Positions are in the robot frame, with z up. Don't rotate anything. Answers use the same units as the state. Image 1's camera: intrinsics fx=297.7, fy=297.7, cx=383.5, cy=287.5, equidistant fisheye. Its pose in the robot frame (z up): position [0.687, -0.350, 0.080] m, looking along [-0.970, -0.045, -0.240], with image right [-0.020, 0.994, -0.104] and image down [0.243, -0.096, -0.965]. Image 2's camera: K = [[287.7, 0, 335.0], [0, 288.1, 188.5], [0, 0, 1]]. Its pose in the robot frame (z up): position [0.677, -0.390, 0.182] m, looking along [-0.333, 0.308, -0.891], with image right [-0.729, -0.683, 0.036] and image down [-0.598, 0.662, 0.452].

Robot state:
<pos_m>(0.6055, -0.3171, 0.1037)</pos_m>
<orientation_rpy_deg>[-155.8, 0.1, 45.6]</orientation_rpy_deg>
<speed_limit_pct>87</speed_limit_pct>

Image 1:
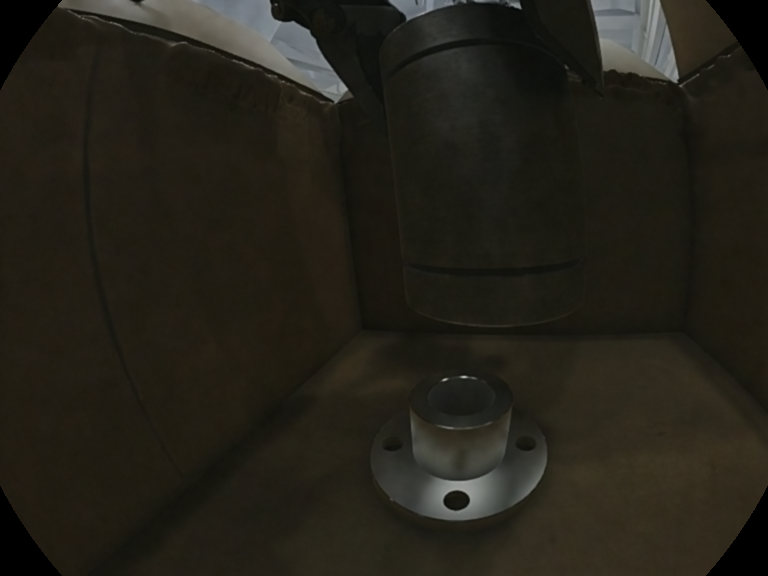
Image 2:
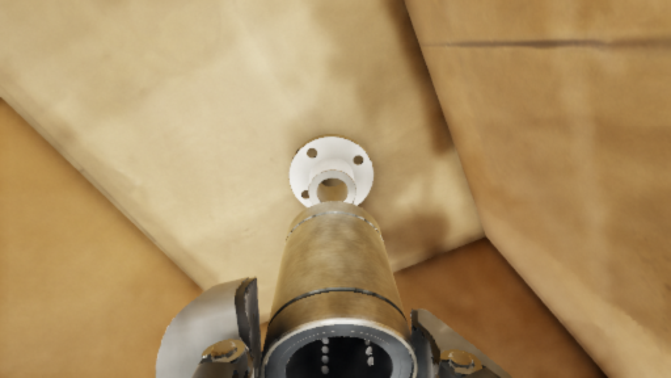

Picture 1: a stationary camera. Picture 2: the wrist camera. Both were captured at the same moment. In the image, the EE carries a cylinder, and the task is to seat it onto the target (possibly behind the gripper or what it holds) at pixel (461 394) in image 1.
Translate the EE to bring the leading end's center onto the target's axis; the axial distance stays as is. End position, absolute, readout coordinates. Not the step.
(0.6178, -0.3301, 0.1037)

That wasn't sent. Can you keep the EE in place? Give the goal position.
(0.6055, -0.3171, 0.1037)

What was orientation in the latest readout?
[-155.8, 0.1, 45.6]
